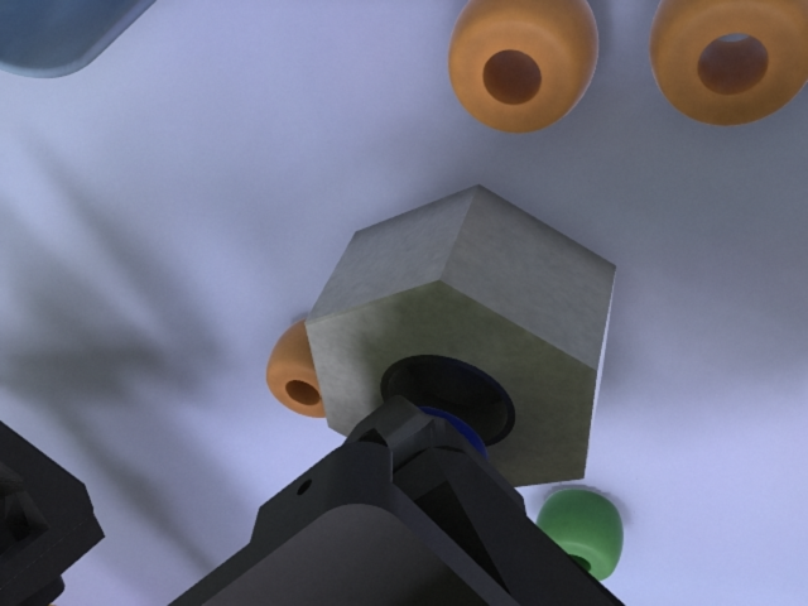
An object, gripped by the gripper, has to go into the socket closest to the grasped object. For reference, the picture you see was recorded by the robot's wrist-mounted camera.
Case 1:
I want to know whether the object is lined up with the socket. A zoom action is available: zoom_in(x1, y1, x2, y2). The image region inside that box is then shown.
zoom_in(370, 310, 570, 510)
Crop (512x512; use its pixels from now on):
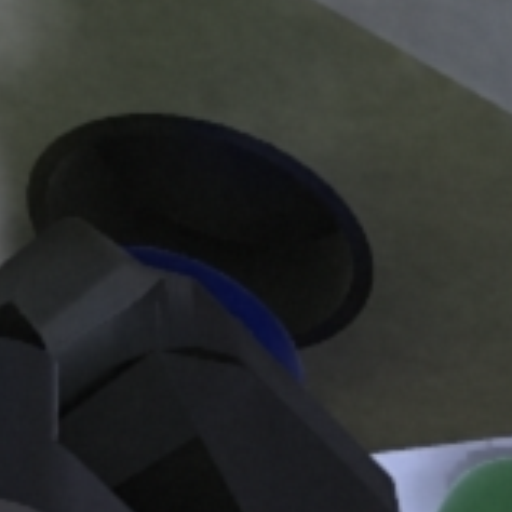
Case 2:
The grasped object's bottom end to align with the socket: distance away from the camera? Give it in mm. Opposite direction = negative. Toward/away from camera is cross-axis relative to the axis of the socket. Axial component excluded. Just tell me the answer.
-10
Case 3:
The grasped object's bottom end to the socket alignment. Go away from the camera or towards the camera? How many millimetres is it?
Towards, 10 mm
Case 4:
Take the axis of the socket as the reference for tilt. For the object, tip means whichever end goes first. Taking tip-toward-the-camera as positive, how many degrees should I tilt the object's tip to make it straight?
-4 degrees
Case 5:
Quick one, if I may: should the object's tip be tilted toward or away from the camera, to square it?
Away
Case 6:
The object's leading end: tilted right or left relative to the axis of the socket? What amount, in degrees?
Right, 9°
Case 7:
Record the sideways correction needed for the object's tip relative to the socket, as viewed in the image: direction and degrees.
Left, 9°
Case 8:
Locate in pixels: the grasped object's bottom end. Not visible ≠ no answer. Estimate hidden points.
(190, 324)
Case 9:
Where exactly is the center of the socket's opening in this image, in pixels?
(196, 240)
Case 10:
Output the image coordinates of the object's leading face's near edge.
(212, 257)
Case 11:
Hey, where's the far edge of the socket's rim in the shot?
(167, 327)
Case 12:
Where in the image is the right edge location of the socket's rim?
(347, 293)
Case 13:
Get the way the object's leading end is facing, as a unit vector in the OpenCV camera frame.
[0.45, -0.65, 0.61]
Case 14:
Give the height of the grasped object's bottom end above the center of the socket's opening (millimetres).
2 mm
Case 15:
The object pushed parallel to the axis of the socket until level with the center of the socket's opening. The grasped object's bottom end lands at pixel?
(196, 308)
